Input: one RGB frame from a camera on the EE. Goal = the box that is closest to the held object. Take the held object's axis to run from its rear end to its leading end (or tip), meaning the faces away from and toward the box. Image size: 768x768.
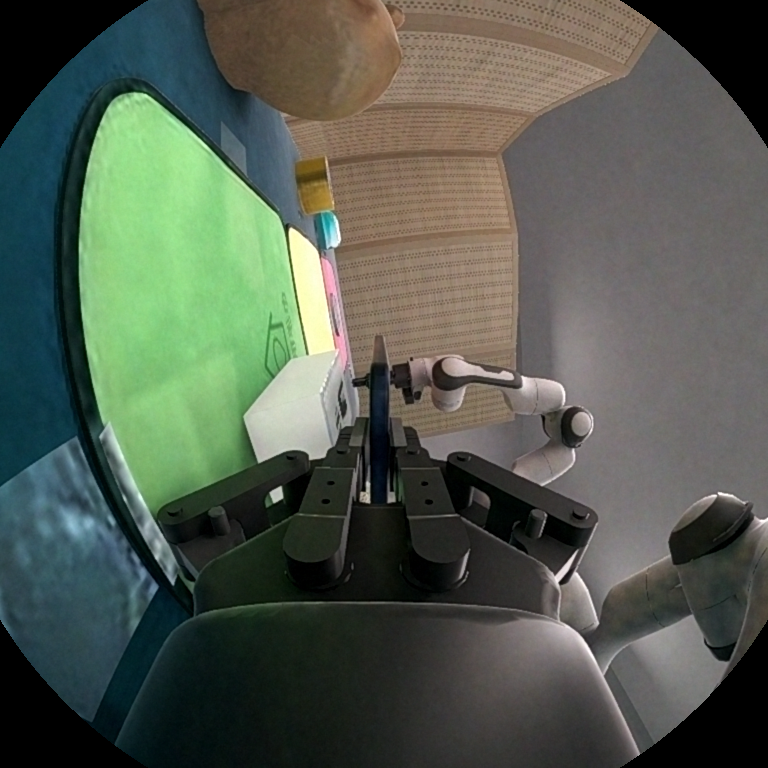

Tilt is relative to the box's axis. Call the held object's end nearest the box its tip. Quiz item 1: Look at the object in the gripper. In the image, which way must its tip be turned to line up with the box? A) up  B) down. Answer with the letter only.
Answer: B

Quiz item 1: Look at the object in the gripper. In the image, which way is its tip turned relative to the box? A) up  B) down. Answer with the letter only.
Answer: A

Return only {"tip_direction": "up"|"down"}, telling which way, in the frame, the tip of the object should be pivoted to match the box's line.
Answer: {"tip_direction": "down"}
